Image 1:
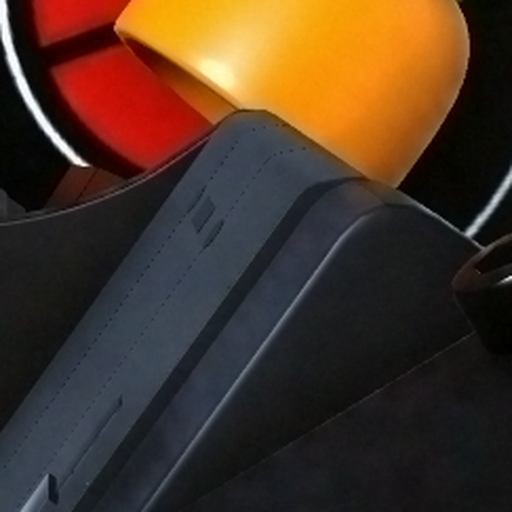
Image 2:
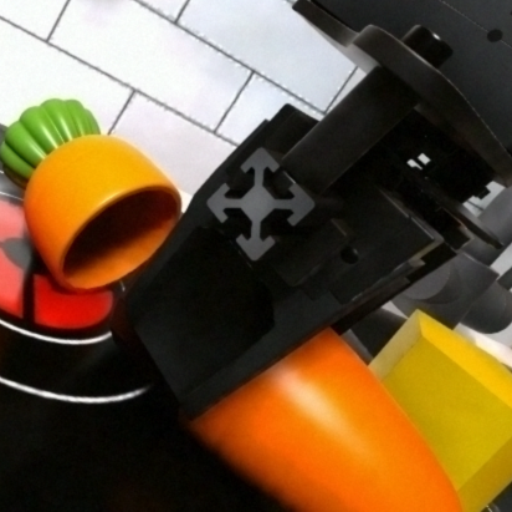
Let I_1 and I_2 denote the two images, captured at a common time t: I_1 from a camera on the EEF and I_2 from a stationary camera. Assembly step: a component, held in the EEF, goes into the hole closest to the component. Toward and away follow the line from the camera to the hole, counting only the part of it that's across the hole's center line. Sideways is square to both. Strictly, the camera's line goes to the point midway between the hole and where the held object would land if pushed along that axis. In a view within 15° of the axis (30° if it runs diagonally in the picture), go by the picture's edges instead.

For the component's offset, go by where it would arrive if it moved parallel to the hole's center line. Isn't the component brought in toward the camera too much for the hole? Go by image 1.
No

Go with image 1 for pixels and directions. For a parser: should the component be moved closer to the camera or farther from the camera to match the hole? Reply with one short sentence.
It should be moved closer to the camera.

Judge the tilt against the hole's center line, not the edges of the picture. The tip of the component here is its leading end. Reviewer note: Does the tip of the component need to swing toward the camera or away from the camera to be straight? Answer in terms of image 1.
The tip needs to swing 10° toward the camera.

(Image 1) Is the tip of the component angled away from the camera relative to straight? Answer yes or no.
yes

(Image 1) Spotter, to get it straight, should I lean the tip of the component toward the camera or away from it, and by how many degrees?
Toward the camera, 10°

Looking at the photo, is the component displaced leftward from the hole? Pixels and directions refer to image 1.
No

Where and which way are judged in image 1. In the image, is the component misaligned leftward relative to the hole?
No

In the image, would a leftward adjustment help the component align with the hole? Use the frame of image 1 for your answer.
Yes

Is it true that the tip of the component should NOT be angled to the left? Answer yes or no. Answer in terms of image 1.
yes

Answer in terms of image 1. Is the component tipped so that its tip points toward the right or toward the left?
Its tip points toward the left.
